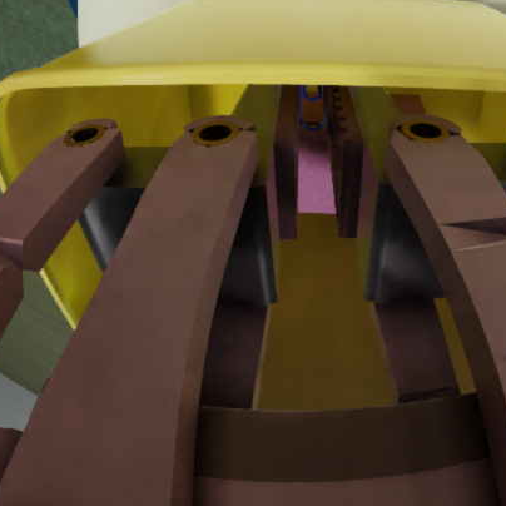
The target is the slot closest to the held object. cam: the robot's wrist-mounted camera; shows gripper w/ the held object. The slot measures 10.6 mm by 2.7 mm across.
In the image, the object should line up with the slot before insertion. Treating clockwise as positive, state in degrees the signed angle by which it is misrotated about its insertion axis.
+16°
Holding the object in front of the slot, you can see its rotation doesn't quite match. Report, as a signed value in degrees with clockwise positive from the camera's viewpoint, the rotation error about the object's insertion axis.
+16 degrees
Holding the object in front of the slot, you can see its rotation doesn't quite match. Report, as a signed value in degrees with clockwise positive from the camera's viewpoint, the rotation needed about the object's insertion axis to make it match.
-16 degrees
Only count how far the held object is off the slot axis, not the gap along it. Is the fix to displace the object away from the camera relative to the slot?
Yes
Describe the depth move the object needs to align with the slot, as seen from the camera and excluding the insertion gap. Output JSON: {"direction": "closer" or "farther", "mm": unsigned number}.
{"direction": "farther", "mm": 7.3}
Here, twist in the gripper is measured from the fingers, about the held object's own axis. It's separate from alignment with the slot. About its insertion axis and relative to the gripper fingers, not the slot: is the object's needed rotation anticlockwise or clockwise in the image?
anticlockwise
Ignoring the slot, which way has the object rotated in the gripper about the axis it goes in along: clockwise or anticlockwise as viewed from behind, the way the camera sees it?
clockwise
